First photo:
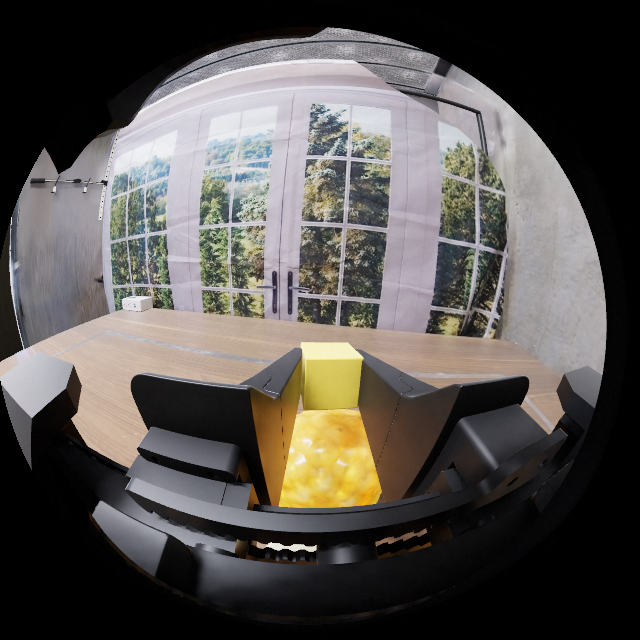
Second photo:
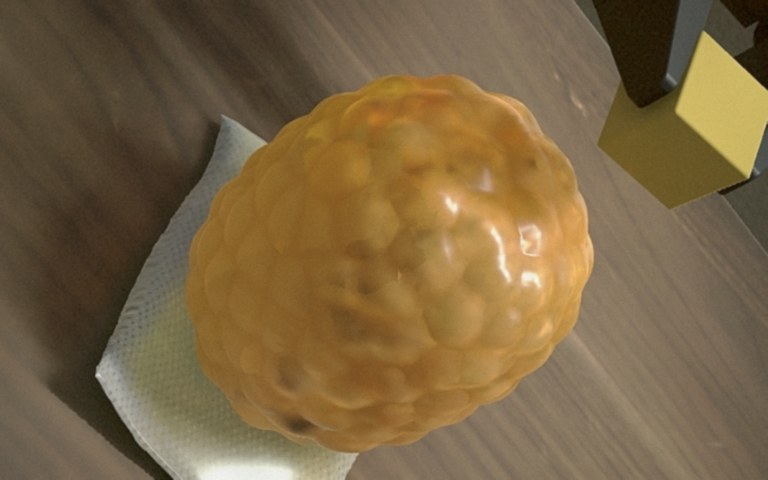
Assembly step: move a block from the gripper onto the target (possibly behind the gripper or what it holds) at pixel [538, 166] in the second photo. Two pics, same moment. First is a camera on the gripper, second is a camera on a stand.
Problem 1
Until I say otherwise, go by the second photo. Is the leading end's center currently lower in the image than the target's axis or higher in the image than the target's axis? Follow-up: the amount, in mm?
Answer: lower, 6.2 mm

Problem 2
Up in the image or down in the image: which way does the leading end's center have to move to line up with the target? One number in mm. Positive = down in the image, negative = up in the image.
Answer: -6.2

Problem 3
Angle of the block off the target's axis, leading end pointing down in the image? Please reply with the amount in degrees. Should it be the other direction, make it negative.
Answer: -3

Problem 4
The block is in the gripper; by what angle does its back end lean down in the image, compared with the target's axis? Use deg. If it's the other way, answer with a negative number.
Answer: 3

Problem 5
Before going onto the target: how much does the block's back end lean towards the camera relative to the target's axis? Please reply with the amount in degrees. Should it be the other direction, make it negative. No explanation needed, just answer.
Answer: 7

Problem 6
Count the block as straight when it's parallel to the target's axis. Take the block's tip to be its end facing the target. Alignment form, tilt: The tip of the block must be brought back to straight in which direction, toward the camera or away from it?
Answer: The tip must be brought back 7° toward the camera.

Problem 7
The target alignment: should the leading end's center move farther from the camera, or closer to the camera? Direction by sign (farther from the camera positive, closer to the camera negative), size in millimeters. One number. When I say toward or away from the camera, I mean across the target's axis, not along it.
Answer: -5.9

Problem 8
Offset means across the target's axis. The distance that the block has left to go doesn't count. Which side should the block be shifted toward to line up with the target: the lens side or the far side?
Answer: the lens side

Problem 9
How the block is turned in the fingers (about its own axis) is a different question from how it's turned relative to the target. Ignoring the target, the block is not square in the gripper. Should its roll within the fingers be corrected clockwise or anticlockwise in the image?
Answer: Clockwise
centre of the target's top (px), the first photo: (337, 430)
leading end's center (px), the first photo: (326, 397)
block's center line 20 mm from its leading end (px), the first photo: (329, 358)
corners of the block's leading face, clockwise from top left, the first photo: (299, 386), (344, 385), (358, 408), (303, 411)
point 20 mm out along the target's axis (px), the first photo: (341, 403)
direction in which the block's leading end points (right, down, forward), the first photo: [-0.05, 0.99, 0.16]
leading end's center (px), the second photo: (647, 138)
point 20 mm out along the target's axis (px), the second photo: (600, 131)
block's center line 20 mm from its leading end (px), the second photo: (711, 110)
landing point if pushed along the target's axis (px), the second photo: (564, 182)
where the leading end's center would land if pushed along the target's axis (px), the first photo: (323, 433)

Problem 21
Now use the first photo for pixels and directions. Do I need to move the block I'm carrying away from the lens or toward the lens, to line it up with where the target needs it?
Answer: I need to move it away from the lens.
